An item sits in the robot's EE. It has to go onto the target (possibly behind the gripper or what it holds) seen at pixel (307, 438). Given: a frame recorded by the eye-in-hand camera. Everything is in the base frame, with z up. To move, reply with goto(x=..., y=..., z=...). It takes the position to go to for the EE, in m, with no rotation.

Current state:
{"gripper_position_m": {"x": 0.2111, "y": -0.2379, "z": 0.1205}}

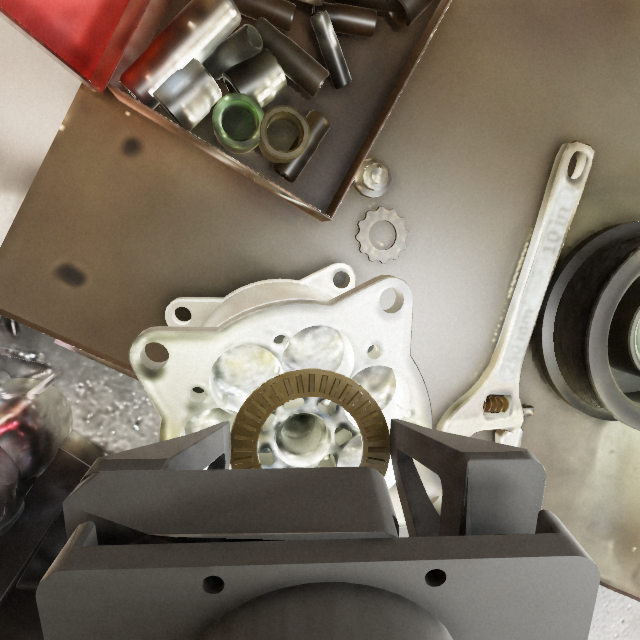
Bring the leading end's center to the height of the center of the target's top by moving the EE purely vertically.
goto(x=0.2111, y=-0.2379, z=0.1109)
